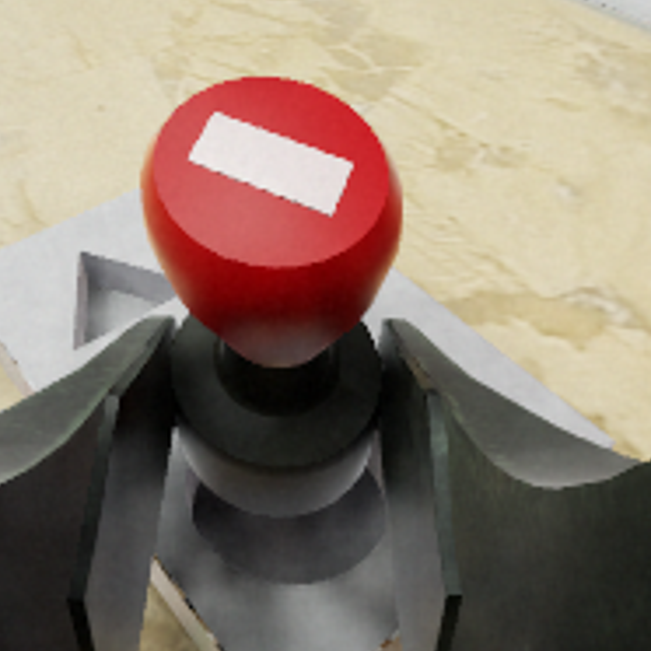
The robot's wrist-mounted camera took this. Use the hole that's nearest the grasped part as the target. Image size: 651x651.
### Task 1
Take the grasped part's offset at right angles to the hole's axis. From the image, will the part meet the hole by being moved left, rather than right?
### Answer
No
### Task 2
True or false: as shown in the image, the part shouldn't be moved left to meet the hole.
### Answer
True
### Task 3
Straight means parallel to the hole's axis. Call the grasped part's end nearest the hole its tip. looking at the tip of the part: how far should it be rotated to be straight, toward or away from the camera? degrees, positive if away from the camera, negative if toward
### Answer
-11°
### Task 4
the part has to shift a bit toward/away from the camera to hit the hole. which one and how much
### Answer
toward, 9.8 mm
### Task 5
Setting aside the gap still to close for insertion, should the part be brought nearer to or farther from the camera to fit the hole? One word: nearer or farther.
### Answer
nearer
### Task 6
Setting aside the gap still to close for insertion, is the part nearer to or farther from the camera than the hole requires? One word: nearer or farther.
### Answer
farther
